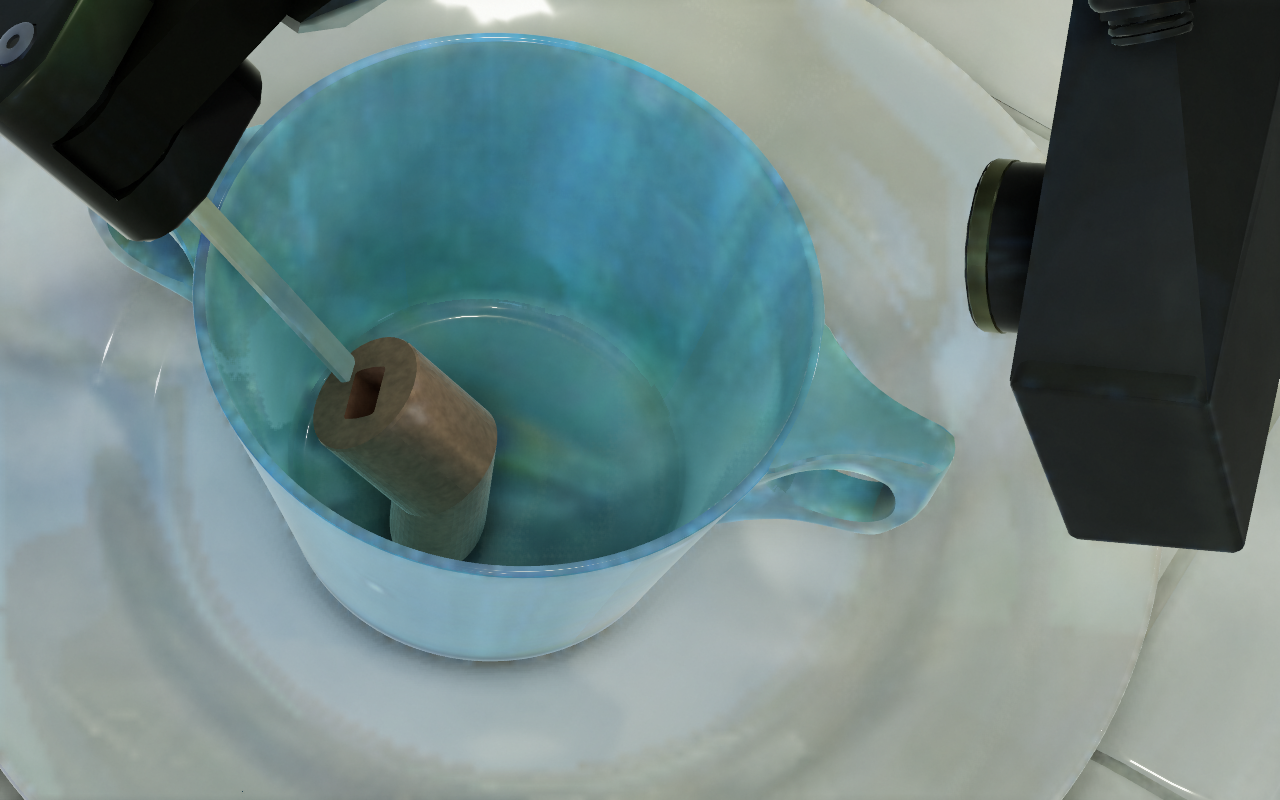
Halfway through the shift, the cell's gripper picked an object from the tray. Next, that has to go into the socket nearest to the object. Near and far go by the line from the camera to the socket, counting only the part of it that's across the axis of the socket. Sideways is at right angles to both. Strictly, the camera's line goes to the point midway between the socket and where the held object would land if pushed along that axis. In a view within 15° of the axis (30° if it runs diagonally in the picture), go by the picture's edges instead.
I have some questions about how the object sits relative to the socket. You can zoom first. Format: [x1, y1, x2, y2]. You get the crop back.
[200, 300, 420, 520]
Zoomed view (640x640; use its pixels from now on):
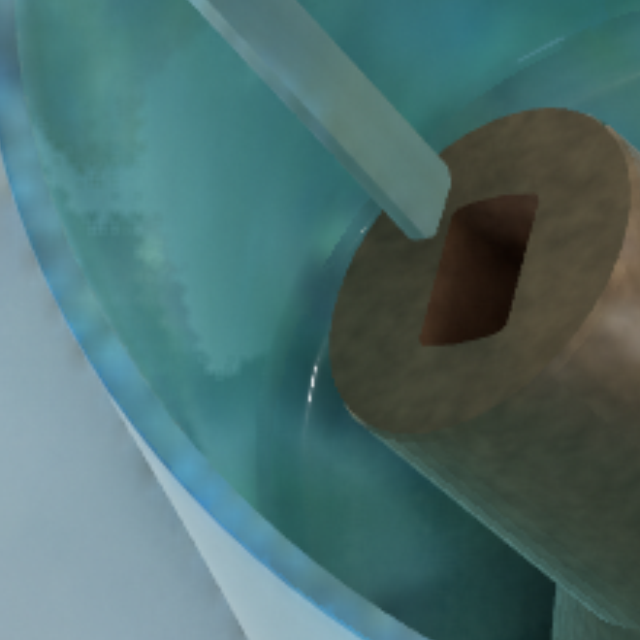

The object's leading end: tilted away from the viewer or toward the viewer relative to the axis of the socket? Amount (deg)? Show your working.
If it were straight, the object would be seen about 54° from end-on
It's seen about 46° from end-on
Its tail end leans 54 - 46 = 8° toward the viewer, so its leading end points away from the viewer
=> away, 8°

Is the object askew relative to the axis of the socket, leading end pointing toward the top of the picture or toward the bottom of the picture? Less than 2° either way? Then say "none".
down

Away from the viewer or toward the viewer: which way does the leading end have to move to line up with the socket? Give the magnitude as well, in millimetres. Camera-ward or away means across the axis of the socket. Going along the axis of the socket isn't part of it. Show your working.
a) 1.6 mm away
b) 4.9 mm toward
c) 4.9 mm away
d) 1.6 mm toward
Leading end at [434, 208], socket at [478, 269]
Gap along the axis ≈ 6.1 mm
Pushed straight in, it lands at [504, 267]
Its miss has a component of 18.0 px toward the viewer
Scale that way ≈ 10.94 px/mm
Offset = 18.0 / 10.94 = 1.6 mm
=> a
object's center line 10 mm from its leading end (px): [341, 110]
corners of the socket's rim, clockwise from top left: [454, 206], [542, 185], [504, 332], [415, 353]
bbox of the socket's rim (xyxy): [415, 185, 542, 353]
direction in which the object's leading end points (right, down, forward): [0.44, 0.52, 0.73]
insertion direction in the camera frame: [0.56, 0.52, 0.65]
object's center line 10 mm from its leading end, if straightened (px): [318, 111]
